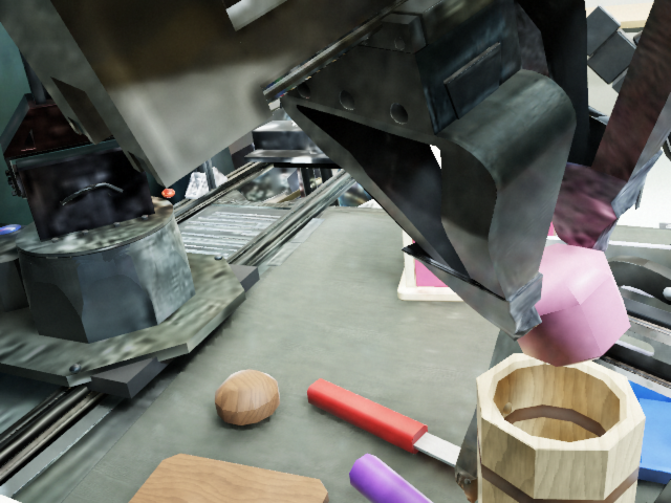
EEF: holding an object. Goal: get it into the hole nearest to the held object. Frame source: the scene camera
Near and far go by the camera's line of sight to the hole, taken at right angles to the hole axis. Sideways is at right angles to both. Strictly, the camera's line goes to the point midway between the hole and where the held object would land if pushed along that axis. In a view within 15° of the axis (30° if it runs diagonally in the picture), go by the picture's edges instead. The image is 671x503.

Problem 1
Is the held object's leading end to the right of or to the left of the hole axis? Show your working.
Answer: Bottom at (578, 340), hole at (556, 396)
Gap along the axis ≈ 18.4 mm
Pushed straight in, it lands at (575, 396)
Its miss has a component of 19.1 px to the right
Scale that way ≈ 3.86 px/mm
Offset = 19.1 / 3.86 = 4.9 mm
=> right

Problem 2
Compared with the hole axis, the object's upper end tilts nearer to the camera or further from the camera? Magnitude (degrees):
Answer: nearer, 8°

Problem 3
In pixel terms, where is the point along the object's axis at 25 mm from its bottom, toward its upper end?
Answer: (545, 265)

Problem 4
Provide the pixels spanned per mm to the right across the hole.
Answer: 3.8

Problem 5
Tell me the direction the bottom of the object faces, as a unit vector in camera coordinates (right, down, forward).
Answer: [0.48, 0.80, 0.37]
